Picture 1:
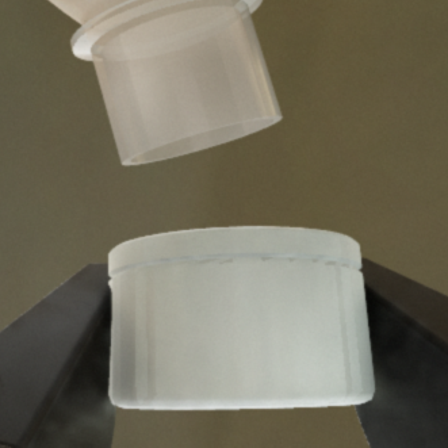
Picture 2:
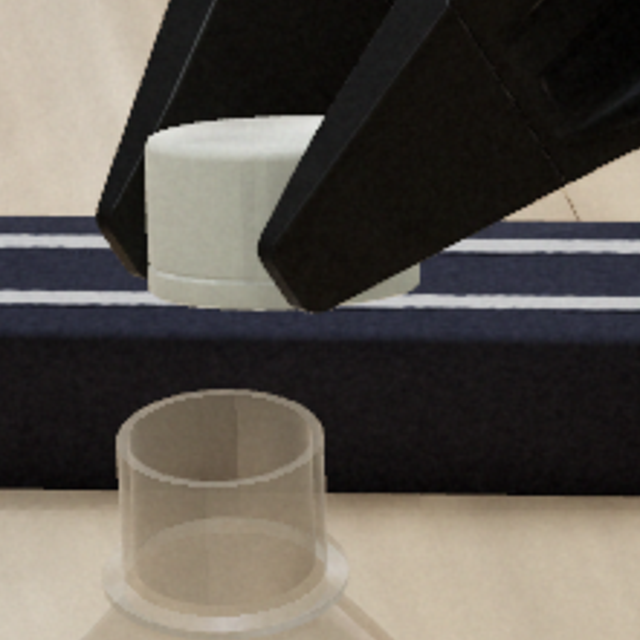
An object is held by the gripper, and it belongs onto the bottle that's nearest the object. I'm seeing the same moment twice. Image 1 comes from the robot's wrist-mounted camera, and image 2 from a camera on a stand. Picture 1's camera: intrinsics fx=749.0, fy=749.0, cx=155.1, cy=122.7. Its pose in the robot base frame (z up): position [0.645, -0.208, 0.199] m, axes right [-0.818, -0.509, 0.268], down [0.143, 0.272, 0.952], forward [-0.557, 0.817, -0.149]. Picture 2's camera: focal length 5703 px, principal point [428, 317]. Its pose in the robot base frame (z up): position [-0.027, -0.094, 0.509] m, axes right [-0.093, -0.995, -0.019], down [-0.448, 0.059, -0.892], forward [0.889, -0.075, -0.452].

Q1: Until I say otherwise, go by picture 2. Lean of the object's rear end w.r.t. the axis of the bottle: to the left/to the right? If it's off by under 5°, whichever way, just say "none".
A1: none

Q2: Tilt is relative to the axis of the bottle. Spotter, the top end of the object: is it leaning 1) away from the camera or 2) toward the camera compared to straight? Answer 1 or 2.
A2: 1

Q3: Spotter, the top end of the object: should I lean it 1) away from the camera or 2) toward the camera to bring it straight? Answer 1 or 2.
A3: 2

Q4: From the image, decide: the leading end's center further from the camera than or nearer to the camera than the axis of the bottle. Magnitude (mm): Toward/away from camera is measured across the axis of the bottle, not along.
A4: further, 7.3 mm
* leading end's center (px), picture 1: [232, 250]
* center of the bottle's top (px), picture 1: [201, 141]
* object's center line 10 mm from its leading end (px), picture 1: [236, 328]
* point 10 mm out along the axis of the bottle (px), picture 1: [220, 206]
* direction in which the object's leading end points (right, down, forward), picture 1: [-0.02, -0.94, 0.33]
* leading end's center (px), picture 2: [284, 288]
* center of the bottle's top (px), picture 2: [219, 437]
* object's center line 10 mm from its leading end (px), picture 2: [281, 206]
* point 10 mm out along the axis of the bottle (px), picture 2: [216, 363]
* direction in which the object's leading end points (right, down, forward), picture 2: [0.03, 0.99, 0.16]
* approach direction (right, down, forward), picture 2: [0.02, 0.89, 0.45]
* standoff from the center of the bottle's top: 16.0 mm
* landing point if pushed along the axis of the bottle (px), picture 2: [288, 406]
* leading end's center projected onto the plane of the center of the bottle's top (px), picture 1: [198, 133]

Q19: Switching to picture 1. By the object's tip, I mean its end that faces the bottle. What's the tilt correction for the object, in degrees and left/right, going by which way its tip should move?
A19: 13° left

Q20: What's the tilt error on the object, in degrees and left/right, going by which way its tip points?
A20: 13° right
